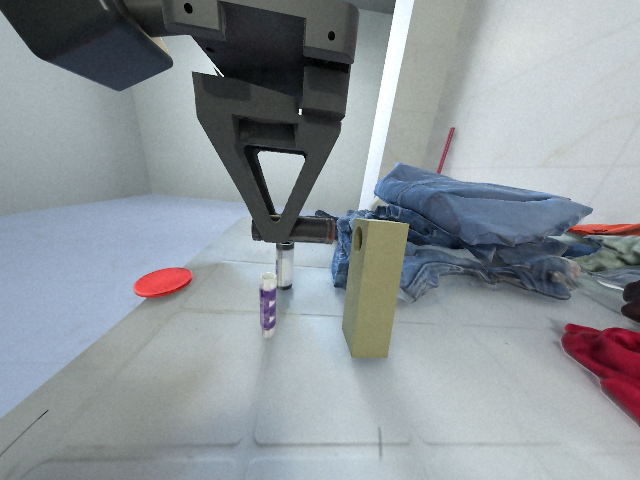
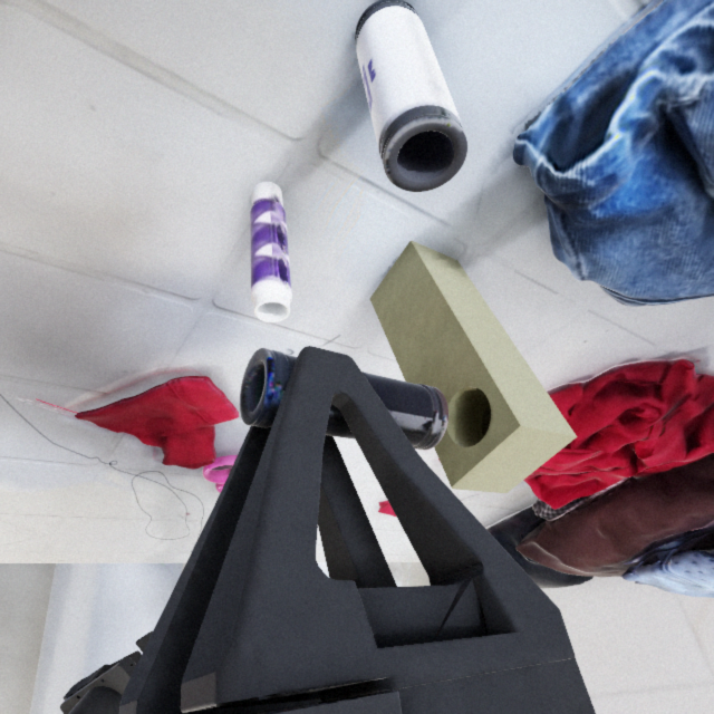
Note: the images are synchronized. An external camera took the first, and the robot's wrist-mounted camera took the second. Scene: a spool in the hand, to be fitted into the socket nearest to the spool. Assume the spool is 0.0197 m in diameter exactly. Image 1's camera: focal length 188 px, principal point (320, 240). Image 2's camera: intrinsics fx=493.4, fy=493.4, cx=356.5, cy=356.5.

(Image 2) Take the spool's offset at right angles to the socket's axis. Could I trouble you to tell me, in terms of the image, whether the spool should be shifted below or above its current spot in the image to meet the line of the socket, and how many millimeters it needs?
Above, 2.9 mm
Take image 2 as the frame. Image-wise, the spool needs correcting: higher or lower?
Higher
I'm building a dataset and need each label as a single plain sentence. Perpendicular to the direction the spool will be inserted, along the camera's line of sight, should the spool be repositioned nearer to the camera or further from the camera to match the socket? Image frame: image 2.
It should be repositioned further from the camera.
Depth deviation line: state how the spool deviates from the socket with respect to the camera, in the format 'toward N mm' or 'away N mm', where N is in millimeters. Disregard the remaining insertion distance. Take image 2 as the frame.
toward 3.5 mm
